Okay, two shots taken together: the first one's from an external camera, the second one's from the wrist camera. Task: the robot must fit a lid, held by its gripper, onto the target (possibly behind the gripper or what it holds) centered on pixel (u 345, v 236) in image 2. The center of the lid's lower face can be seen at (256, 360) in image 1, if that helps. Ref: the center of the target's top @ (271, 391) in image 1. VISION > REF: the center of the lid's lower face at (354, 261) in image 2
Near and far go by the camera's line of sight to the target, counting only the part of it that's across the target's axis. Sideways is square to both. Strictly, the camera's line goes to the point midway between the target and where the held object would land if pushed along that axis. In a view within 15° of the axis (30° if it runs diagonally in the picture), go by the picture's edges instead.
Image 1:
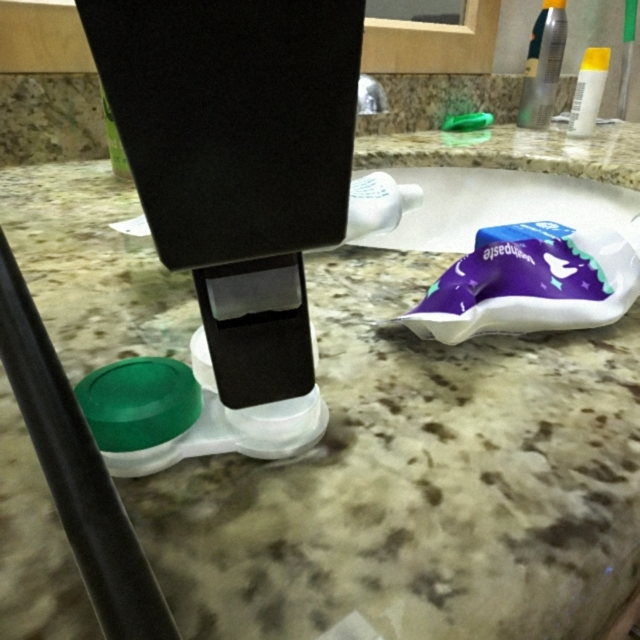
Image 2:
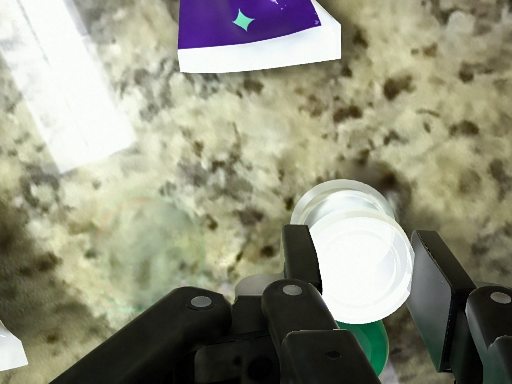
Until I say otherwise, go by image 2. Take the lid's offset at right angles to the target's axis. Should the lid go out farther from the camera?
No
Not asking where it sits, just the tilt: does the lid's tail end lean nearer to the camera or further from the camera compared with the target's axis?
Further
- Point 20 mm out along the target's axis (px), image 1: (269, 324)
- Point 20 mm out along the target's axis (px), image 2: (353, 257)
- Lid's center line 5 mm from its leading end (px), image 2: (357, 268)
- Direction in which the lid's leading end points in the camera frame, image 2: [0.01, -0.28, 0.96]
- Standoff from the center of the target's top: 1.10 cm
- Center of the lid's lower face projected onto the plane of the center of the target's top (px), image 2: (350, 249)
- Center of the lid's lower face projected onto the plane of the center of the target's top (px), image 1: (257, 396)
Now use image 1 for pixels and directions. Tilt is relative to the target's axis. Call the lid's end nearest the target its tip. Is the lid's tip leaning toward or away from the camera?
It's leaning away from the camera.
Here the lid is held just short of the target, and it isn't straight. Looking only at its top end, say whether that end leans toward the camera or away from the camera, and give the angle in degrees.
Toward the camera, 2°
